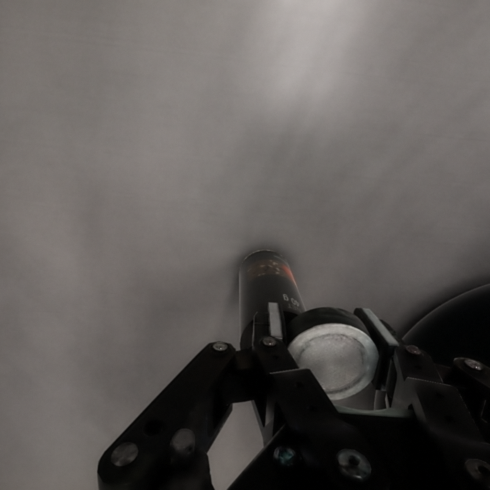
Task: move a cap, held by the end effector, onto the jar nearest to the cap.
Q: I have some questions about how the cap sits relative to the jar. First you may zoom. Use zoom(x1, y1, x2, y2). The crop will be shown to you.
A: zoom(210, 180, 480, 450)
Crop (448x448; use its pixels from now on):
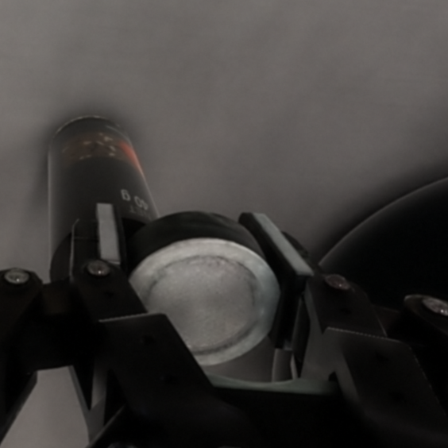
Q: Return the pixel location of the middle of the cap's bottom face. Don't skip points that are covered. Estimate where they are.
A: (188, 273)
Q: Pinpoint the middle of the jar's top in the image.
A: (112, 272)
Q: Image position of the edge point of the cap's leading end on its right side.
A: (262, 257)
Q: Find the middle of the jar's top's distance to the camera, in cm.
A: 17.3 cm
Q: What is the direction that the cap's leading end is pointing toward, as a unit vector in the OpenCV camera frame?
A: [0.02, -0.37, 0.93]
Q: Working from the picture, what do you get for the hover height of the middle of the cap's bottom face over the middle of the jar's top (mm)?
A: 18.5 mm
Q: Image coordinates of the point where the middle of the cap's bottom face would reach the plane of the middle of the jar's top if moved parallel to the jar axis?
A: (173, 235)
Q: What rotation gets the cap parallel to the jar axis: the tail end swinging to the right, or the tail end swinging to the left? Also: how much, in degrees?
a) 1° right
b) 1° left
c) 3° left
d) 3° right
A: d
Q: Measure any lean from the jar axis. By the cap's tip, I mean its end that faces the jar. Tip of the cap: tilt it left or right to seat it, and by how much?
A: Left by 3°
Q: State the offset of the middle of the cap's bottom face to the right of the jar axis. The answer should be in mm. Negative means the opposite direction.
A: +21.3
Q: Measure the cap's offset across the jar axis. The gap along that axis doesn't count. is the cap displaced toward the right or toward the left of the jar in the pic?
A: toward the right
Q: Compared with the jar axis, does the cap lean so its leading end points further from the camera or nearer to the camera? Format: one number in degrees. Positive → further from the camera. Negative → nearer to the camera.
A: -1
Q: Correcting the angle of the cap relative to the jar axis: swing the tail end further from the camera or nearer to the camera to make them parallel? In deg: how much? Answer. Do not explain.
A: Nearer, 1°
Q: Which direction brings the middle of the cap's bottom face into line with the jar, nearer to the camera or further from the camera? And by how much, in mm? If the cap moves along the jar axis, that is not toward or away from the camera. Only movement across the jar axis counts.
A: Further, 7.5 mm
